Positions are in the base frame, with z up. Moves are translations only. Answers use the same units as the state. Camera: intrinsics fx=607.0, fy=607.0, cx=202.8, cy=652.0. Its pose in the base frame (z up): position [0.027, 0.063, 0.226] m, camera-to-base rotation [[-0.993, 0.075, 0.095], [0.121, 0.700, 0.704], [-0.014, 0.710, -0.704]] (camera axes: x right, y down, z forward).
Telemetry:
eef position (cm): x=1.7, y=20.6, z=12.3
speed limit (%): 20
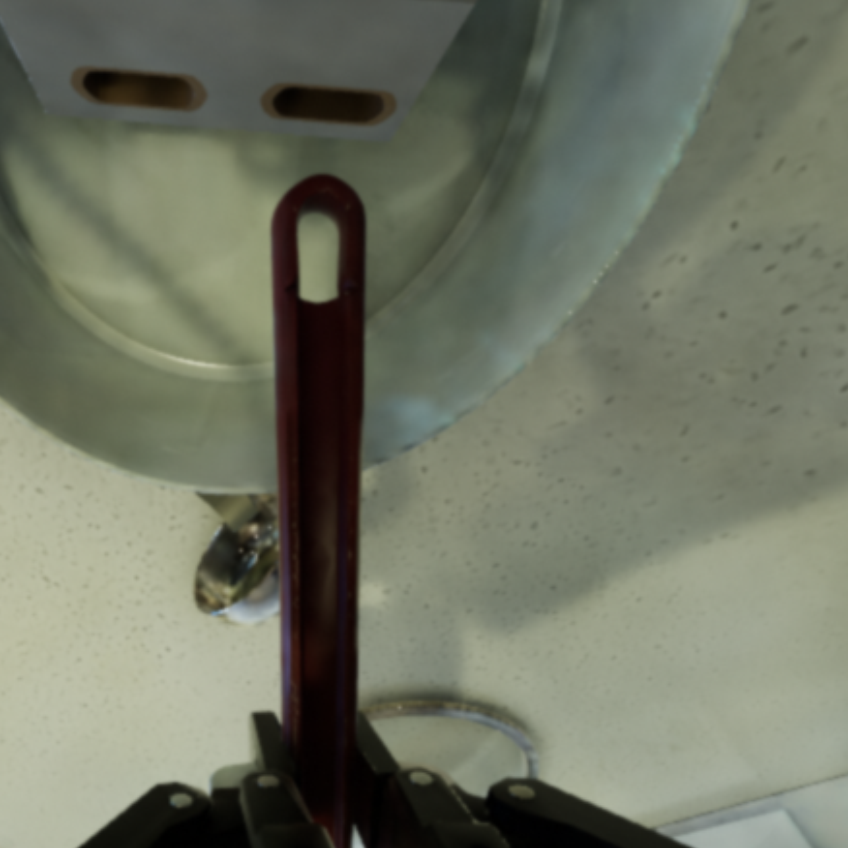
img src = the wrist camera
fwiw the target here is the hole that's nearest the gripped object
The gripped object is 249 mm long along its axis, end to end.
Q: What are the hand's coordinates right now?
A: x=1.7, y=20.6, z=12.3
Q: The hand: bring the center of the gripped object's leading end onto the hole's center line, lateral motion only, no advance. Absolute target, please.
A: x=1.7, y=20.6, z=12.3
